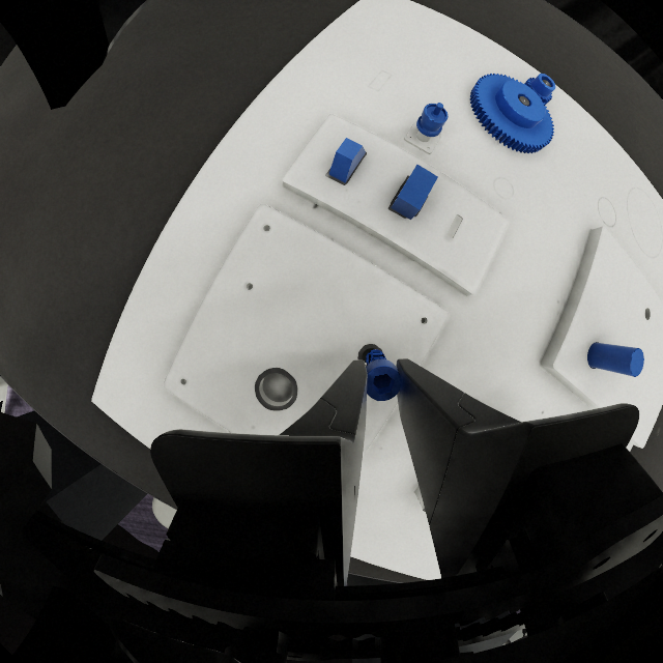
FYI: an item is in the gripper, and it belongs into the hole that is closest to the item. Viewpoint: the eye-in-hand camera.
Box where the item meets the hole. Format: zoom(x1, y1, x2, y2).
zoom(330, 300, 440, 410)
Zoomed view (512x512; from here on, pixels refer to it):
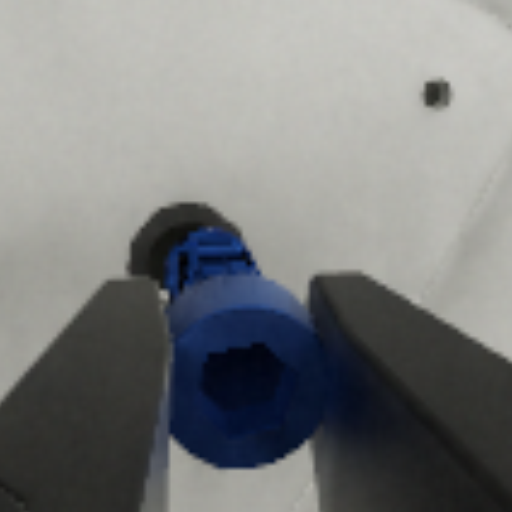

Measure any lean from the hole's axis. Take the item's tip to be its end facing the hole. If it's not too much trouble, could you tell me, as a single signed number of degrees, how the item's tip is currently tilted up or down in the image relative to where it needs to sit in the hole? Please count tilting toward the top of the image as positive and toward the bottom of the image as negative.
+10°

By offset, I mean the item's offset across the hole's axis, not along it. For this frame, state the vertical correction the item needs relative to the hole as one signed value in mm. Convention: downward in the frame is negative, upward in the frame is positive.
-2.3 mm

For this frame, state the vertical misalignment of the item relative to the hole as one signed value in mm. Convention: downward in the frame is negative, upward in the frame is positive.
+2.3 mm

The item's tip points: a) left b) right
b

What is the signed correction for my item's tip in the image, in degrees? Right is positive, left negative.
-3°

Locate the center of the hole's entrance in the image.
(188, 264)

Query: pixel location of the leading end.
(208, 270)

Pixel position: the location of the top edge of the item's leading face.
(209, 226)

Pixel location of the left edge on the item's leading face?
(162, 269)

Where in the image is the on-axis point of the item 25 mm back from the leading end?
(239, 372)

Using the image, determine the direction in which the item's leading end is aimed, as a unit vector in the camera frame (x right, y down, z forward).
[0.04, -0.22, 0.98]

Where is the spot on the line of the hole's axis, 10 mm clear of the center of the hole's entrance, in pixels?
(202, 278)

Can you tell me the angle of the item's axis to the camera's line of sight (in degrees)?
18°

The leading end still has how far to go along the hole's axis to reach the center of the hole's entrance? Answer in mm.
Unclear when looking along the axis: probably 13 to 29 mm. A side view would settle it.

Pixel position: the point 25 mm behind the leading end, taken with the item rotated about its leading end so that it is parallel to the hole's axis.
(258, 316)

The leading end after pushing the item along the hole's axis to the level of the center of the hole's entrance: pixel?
(179, 242)
